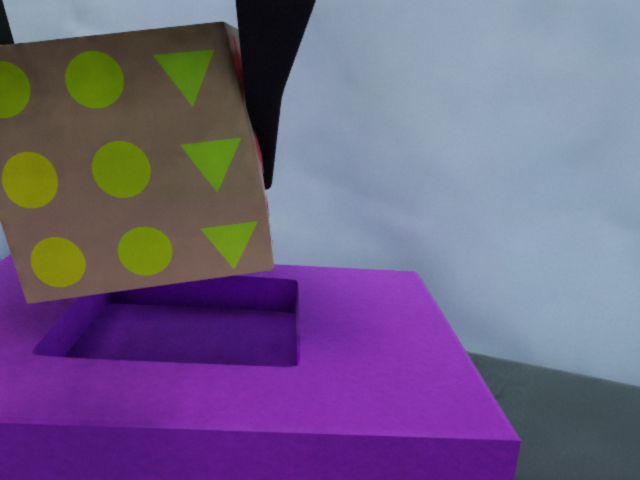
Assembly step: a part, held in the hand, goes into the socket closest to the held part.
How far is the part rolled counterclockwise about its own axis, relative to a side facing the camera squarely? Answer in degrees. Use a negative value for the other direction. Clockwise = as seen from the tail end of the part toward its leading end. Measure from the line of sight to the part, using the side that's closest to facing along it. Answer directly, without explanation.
-9
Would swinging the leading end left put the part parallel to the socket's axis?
Yes
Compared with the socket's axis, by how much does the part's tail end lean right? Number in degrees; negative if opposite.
-10
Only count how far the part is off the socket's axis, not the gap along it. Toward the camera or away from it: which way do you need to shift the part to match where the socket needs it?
Toward
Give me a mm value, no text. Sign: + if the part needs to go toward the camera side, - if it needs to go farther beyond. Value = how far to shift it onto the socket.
3
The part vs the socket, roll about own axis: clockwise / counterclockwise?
Counterclockwise
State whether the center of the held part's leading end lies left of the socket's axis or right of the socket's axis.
Left
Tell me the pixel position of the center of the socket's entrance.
(187, 310)
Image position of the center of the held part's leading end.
(165, 252)
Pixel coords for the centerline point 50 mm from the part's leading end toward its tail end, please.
(131, 63)
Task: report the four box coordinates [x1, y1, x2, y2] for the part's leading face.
[24, 215, 274, 305]
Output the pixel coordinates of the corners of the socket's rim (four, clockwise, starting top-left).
(104, 269), (298, 278), (301, 367), (26, 356)
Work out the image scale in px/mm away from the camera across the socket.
1.4
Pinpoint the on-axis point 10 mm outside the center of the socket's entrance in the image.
(187, 276)
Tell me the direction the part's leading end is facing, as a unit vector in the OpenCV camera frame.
[0.10, 0.95, 0.28]
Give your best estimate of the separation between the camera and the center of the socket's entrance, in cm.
17.8 cm
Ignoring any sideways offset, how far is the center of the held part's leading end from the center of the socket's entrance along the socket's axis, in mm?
16 mm
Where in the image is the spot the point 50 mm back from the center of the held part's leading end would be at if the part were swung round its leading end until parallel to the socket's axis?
(166, 63)
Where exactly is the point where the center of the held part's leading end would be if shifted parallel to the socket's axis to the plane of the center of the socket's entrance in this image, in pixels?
(165, 306)
